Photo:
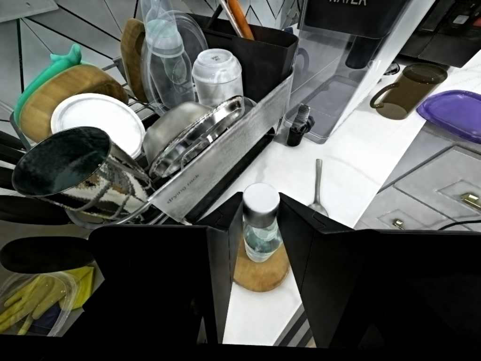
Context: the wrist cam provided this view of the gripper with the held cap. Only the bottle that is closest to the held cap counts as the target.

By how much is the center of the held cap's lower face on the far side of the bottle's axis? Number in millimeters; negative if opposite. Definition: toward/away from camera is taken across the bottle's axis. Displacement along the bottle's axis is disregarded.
2.4
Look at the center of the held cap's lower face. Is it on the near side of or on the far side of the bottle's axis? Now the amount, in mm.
2.4 mm to the far side
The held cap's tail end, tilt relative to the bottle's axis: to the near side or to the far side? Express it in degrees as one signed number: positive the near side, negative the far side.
-10
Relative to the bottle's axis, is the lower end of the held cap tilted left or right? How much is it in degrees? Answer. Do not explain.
2 deg right
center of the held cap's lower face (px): (259, 213)
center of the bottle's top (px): (267, 220)
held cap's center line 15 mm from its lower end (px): (260, 201)
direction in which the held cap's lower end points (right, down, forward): [0.04, 0.66, 0.75]
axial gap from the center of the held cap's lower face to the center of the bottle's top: 4.2 mm
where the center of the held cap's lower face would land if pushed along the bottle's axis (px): (258, 215)
